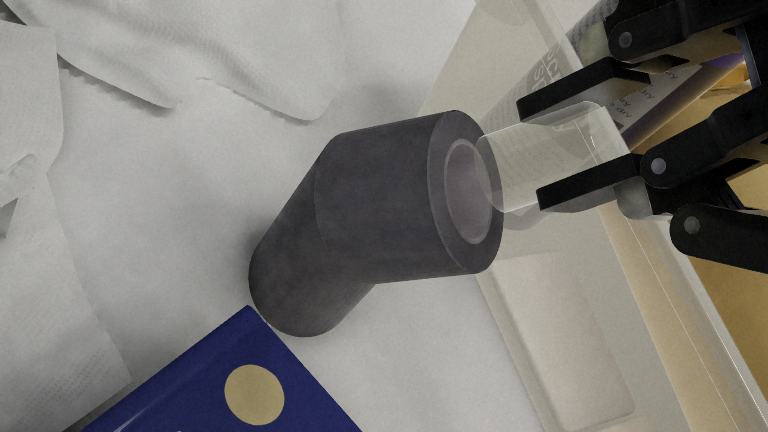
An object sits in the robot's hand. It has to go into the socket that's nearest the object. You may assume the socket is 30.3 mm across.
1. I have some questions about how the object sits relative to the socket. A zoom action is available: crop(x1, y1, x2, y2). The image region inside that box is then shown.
crop(380, 50, 660, 330)
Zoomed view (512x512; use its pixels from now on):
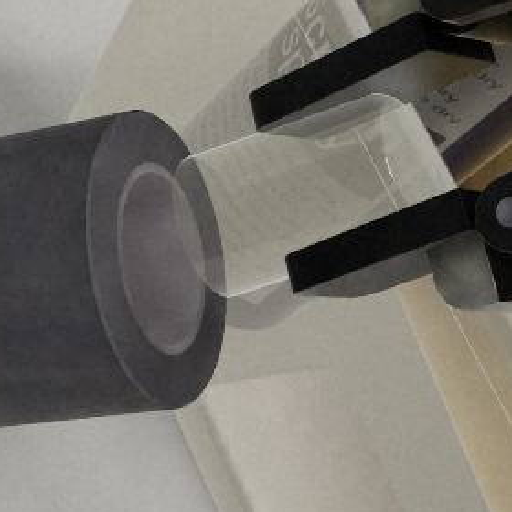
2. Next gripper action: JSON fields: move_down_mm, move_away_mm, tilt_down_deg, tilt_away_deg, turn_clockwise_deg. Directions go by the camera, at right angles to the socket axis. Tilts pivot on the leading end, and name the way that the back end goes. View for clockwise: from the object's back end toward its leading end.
{"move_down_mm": 4.2, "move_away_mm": -14.6, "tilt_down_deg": 9, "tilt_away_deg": 2, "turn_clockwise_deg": 0}
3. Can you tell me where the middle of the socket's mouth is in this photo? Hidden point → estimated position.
(163, 258)
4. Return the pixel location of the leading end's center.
(211, 226)
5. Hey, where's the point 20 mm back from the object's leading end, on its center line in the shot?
(310, 193)
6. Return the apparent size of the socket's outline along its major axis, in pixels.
174 px
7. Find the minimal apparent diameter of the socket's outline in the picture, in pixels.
76 px
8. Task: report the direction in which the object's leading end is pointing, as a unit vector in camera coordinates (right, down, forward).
[-0.80, 0.27, 0.54]
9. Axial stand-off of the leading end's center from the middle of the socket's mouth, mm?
3.4 mm
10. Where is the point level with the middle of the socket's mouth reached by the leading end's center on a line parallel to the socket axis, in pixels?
(194, 229)
